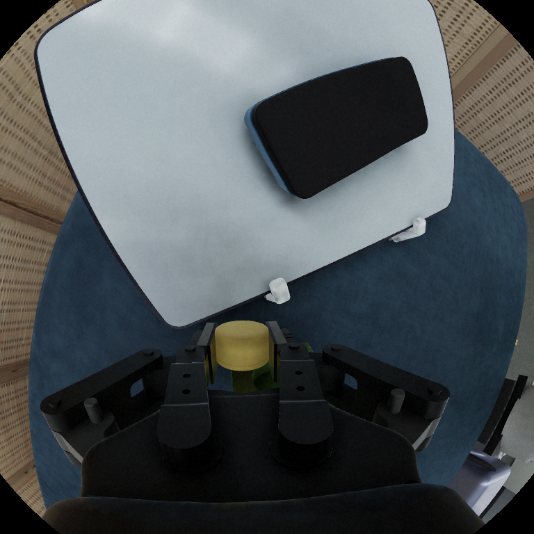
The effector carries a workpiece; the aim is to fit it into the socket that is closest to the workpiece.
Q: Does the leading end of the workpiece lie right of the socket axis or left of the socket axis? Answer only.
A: Left

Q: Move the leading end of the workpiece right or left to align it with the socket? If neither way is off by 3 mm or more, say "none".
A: Right

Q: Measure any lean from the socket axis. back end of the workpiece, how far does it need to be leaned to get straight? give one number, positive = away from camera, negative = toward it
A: -13.6°

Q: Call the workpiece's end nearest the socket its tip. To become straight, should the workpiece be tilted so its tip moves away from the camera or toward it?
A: It should be tilted so its tip moves away from the camera.

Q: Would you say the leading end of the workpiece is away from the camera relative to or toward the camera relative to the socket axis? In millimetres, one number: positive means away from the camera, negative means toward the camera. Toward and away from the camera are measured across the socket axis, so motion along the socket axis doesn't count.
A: 4.7

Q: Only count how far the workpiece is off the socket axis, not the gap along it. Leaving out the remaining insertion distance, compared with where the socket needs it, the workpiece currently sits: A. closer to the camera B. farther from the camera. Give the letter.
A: B
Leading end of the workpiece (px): (242, 357)
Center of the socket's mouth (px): (280, 376)
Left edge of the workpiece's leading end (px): (216, 356)
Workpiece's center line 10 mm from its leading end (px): (242, 342)
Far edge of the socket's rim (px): (278, 357)
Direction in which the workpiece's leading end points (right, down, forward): [0.00, 0.99, 0.10]
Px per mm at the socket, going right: 1.7
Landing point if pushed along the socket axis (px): (243, 370)
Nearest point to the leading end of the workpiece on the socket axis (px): (281, 363)
